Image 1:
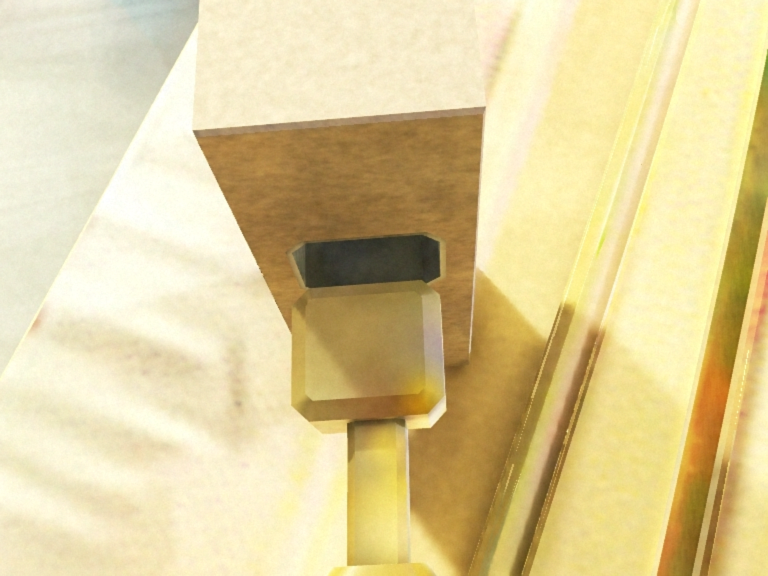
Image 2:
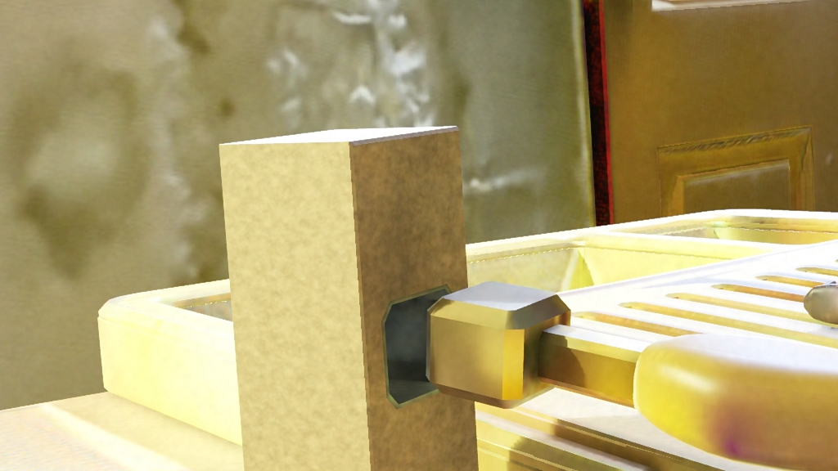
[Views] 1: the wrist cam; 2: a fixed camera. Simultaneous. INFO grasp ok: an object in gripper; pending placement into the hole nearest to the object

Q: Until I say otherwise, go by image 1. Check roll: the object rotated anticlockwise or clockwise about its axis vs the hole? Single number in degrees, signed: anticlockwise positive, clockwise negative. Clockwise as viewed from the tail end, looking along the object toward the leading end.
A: 1
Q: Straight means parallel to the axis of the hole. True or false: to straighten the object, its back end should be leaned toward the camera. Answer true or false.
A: true
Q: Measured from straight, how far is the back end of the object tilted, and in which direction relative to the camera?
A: 6°, away from the camera
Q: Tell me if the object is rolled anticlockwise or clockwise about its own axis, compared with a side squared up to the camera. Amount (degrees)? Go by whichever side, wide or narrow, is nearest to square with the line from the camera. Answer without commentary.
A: 5° anticlockwise
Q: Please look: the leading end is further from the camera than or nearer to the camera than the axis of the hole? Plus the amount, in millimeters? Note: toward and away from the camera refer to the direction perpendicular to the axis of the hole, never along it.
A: 3.1 mm nearer
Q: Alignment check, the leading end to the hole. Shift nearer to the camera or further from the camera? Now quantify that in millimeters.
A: 3.1 mm further
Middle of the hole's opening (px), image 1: (369, 265)
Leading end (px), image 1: (369, 296)
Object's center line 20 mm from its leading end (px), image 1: (373, 405)
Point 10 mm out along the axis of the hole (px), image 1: (371, 313)
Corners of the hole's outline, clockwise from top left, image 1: (288, 244), (439, 233), (440, 283), (307, 293)
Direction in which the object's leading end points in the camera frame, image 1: [-0.05, -0.95, 0.31]
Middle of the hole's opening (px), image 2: (422, 345)
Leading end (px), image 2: (451, 333)
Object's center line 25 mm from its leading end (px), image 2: (555, 352)
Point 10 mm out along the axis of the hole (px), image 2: (461, 348)
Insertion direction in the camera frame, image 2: [-0.83, -0.02, 0.55]
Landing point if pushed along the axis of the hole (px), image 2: (421, 331)
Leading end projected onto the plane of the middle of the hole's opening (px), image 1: (367, 258)
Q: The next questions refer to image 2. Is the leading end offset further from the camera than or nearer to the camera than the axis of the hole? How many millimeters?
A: 0.7 mm nearer
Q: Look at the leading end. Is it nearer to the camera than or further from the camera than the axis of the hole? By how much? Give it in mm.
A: 0.7 mm nearer
